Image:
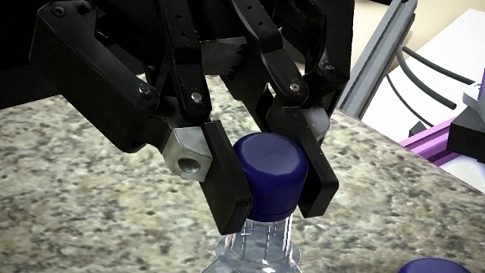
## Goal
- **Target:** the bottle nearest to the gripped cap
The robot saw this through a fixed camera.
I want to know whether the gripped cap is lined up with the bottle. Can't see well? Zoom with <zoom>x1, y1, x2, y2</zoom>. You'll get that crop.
<zoom>170, 110, 330, 270</zoom>
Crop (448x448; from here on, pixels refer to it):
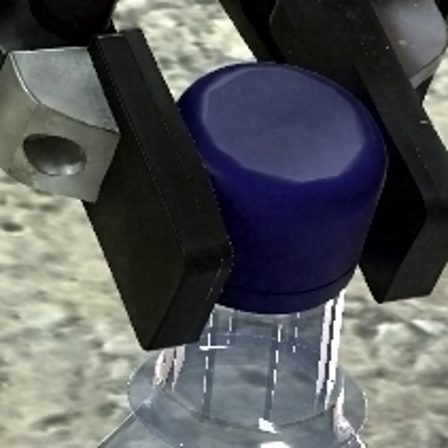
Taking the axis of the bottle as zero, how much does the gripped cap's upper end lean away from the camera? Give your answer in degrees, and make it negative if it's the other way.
-14
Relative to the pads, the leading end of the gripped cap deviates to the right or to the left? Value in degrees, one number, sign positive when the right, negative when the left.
-1
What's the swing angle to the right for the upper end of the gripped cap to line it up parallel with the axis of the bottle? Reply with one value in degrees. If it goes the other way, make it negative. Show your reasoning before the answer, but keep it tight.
Leading end at (250, 237)
20 mm back along its center line: (283, 128)
If it were straight, that would be at (264, 104)
The difference has a component of 21.7 px to the right
At about 7.67 px/mm, that's 21.7 / 7.67 = 2.8 mm
Its upper end leans asin(2.8 / 20) = 8° that way, so its leading end points to the left
=> -8
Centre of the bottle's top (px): (259, 278)
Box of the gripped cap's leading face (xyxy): [143, 162, 357, 316]
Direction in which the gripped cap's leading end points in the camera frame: [-0.21, 0.74, 0.64]
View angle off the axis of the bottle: 61°
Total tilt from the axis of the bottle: 16°
